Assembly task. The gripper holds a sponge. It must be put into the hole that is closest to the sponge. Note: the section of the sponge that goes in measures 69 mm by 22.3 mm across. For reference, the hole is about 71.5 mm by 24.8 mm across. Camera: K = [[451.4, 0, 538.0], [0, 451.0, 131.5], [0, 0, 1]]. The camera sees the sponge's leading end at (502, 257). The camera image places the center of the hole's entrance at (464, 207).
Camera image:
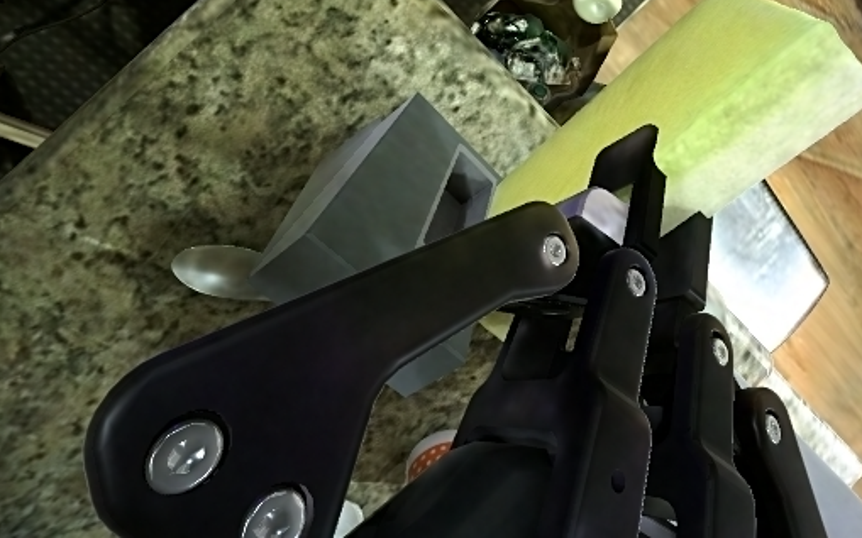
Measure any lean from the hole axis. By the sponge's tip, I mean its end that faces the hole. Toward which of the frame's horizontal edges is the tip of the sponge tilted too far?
Toward the bottom edge
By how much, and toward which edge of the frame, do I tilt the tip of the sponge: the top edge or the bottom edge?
6° toward the top edge
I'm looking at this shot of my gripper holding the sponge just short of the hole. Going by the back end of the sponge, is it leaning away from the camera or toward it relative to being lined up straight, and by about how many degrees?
Toward the camera, 3°
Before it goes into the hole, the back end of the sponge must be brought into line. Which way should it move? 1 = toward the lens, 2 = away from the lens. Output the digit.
2
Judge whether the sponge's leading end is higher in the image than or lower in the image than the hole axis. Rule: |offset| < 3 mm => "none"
Lower
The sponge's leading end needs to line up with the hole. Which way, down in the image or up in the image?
Up
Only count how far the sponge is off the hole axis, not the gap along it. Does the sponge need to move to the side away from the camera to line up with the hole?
Yes
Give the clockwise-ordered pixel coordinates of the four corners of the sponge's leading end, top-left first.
(493, 188), (531, 219), (515, 355), (458, 314)
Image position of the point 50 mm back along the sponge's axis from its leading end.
(606, 171)
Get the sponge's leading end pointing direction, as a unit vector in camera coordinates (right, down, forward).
[-0.69, 0.64, 0.33]
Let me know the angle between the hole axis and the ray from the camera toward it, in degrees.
60 degrees
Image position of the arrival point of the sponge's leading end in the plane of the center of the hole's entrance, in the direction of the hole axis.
(462, 282)
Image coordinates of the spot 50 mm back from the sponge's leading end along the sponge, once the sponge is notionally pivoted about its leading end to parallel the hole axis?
(618, 183)
